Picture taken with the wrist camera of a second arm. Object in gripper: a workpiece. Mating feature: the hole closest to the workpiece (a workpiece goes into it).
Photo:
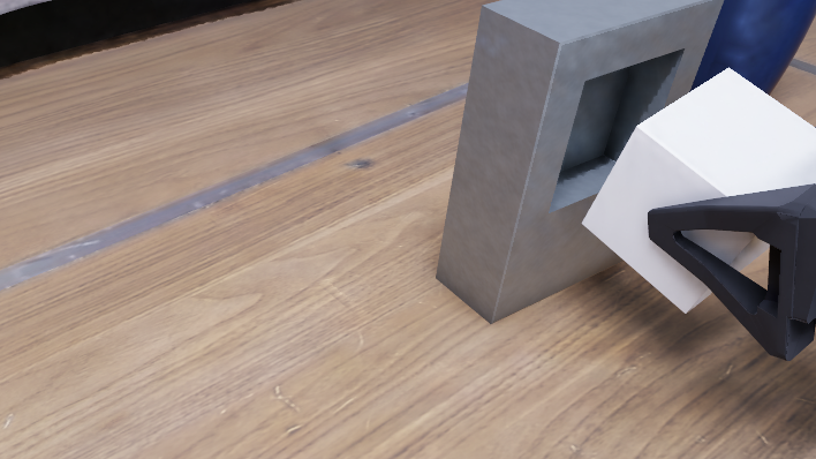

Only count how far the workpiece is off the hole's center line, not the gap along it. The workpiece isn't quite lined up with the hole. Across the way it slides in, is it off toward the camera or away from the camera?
toward
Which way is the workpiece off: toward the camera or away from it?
Toward the camera, 5.1 mm.
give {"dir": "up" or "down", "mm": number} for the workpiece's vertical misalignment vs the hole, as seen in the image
{"dir": "up", "mm": 1.5}
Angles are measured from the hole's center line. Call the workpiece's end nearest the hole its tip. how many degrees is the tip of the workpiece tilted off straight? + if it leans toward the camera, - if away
+12°
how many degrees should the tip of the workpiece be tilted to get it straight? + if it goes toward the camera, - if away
-12°
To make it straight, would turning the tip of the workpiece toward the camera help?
No
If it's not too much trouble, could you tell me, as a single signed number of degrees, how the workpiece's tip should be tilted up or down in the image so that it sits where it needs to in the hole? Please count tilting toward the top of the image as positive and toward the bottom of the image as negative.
-9°
